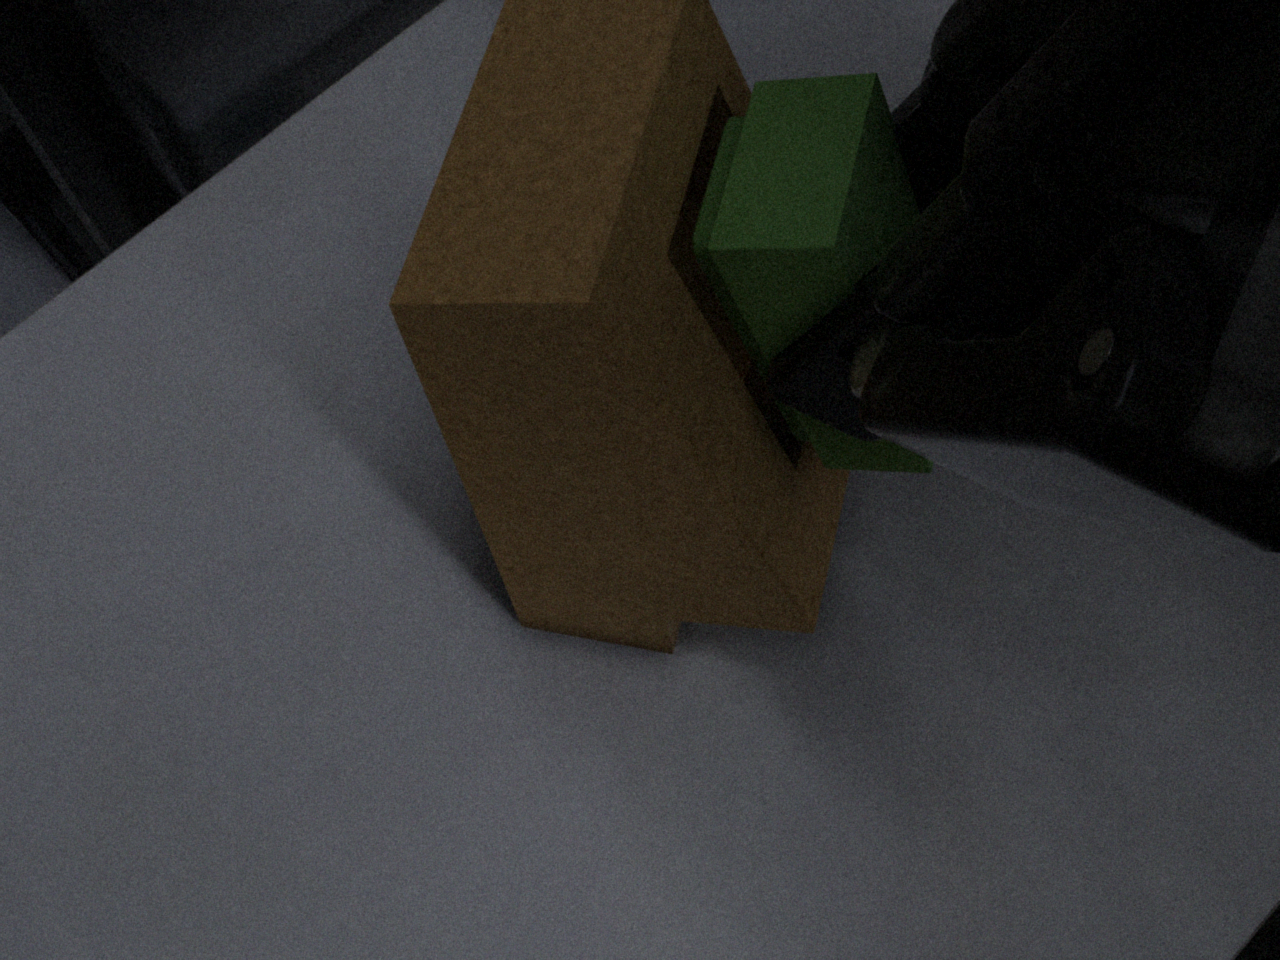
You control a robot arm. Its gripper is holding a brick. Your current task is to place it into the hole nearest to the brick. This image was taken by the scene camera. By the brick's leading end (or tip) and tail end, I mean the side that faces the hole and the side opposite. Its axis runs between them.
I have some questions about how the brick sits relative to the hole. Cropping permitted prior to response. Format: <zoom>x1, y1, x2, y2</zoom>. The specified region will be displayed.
<zoom>350, 0, 1120, 770</zoom>
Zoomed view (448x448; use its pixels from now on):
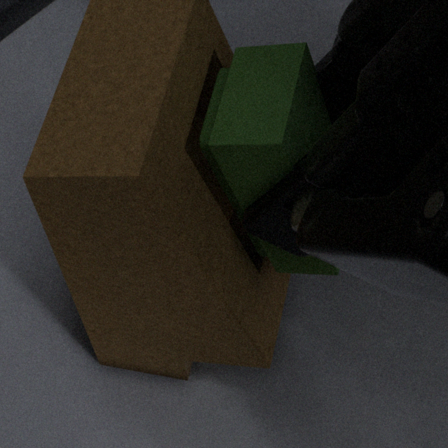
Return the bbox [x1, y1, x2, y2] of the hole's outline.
[184, 48, 280, 273]
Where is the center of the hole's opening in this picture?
(238, 169)
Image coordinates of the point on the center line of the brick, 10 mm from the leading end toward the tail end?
(275, 168)
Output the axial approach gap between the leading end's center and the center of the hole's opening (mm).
2 mm
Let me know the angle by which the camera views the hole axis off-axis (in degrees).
68°
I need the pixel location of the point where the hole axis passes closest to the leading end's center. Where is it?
(244, 169)
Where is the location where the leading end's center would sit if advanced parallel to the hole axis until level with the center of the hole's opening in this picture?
(235, 168)
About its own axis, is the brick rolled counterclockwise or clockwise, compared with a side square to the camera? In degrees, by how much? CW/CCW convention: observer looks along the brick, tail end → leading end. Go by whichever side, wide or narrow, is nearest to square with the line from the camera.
Clockwise, 36°
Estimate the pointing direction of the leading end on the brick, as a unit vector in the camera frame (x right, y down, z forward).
[-0.90, -0.05, 0.44]
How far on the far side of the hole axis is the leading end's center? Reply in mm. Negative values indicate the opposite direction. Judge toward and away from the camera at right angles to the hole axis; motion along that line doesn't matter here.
-2
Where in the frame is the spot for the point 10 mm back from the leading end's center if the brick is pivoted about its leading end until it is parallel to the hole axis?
(275, 168)
